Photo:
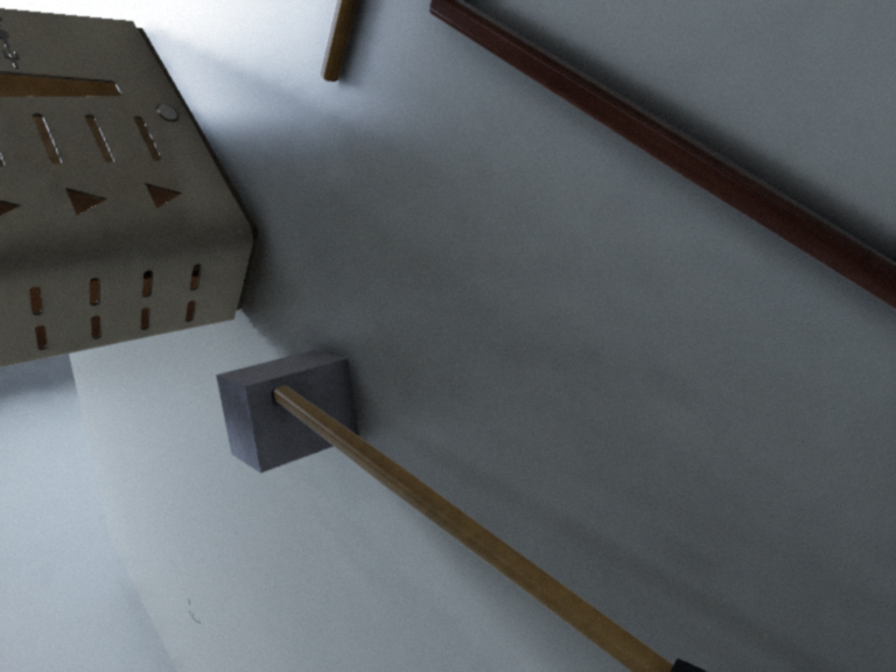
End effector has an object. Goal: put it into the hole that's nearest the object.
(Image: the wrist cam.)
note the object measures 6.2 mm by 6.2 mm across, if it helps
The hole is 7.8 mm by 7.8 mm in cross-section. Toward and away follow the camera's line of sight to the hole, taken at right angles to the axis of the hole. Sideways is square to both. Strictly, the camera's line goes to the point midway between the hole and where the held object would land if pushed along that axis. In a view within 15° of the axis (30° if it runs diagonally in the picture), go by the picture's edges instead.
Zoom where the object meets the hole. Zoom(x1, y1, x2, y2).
zoom(200, 330, 320, 450)
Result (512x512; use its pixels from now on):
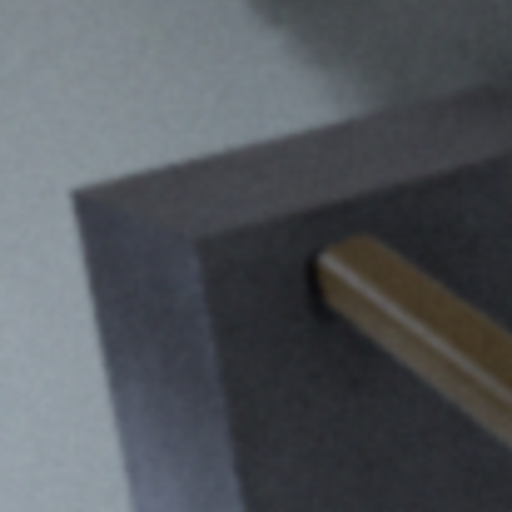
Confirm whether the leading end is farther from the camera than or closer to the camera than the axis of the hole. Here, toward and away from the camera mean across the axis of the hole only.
Closer
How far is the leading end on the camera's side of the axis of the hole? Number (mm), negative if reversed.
+6
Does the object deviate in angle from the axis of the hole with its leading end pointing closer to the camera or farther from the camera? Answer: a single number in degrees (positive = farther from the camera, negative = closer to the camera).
+2
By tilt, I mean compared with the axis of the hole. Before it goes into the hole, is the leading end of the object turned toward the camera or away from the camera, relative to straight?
away
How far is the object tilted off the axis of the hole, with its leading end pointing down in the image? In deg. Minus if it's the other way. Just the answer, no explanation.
-7
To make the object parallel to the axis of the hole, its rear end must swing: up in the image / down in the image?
Up
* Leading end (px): (349, 269)
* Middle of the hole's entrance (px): (345, 281)
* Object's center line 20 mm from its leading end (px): (427, 327)
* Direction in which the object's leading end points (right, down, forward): [-0.56, -0.18, 0.81]
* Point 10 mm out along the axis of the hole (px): (388, 298)
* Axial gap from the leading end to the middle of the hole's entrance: 12 mm
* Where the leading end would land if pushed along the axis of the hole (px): (295, 249)
